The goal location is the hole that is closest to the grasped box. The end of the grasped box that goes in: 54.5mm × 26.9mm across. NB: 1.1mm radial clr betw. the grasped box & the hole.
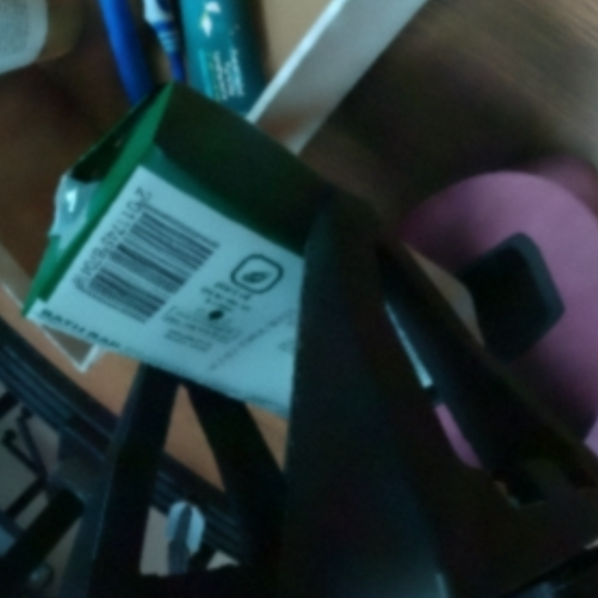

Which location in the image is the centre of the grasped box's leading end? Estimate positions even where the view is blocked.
(393, 363)
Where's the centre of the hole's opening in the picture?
(447, 337)
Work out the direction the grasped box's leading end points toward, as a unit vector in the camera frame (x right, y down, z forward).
[0.71, 0.48, 0.51]
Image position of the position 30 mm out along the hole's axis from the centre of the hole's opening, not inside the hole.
(362, 300)
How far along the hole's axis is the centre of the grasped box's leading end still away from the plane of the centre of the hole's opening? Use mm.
6.5 mm
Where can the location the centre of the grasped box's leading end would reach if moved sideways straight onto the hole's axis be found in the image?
(430, 330)
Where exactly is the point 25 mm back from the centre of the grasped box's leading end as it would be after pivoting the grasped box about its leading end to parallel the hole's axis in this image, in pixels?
(319, 335)
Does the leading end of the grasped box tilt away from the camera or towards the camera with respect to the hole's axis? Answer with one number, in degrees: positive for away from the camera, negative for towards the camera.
+1
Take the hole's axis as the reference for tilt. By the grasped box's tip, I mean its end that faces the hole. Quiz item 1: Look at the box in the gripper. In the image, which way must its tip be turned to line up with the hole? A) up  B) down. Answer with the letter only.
A
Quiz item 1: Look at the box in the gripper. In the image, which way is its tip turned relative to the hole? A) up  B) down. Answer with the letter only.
B
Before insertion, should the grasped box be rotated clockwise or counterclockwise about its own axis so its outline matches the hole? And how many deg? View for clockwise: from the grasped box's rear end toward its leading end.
0°
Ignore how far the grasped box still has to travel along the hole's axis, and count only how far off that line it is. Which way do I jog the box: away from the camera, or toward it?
toward
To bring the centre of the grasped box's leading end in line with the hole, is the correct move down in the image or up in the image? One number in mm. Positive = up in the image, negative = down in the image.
+11.4
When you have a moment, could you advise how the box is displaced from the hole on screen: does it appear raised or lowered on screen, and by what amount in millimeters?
Lowered, 11.4 mm
